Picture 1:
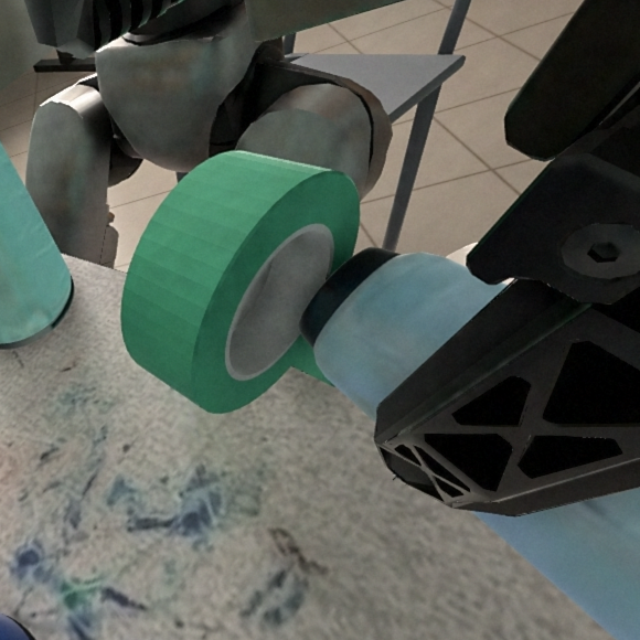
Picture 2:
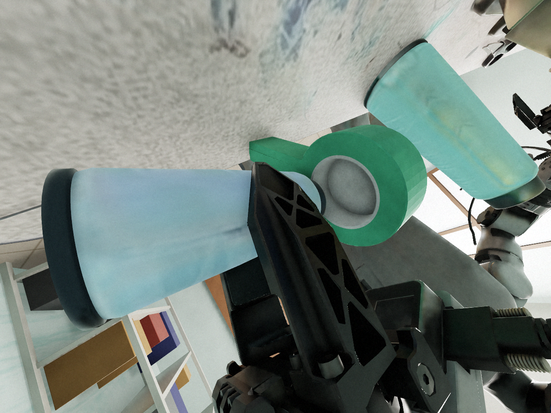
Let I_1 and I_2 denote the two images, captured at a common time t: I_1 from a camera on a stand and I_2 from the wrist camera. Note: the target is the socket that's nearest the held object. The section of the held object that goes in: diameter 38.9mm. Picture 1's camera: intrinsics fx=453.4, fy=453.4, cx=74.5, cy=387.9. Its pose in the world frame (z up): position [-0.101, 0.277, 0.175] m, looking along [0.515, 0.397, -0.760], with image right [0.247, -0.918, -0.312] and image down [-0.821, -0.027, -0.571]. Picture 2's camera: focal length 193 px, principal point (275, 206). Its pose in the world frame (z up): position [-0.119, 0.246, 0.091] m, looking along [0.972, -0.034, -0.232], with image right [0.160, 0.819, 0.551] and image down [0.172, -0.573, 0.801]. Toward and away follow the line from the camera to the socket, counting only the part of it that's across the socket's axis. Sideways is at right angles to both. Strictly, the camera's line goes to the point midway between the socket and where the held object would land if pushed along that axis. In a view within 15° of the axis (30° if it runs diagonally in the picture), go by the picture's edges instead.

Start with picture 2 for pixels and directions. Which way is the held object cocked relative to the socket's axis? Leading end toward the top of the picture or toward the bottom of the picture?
Down

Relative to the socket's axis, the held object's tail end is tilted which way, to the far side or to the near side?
Near side

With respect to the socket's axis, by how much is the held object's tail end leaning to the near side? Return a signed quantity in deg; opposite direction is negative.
4.3

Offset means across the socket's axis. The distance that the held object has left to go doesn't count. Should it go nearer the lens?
Yes

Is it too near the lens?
No
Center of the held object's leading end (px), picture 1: (334, 291)
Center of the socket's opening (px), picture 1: (280, 308)
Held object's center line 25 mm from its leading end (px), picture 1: (418, 346)
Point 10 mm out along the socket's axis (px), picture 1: (316, 324)
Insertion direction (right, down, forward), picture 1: [-0.60, -0.50, 0.62]
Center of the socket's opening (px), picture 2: (339, 194)
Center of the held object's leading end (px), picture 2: (309, 200)
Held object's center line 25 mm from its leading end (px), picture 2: (279, 207)
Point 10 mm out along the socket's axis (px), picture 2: (329, 200)
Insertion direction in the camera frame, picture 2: [0.76, -0.37, 0.54]
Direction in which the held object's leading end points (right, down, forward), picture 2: [0.80, -0.16, 0.57]
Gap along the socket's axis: 2.8 mm
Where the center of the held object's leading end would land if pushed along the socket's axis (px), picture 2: (312, 199)
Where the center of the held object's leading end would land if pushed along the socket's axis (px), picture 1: (325, 287)

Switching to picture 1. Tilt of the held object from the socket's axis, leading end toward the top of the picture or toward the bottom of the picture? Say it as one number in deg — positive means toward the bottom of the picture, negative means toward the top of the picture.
-11.6

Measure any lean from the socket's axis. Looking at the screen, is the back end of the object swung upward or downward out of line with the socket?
downward

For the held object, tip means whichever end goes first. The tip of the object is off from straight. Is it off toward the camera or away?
toward

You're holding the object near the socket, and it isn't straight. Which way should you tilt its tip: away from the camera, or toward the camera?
away
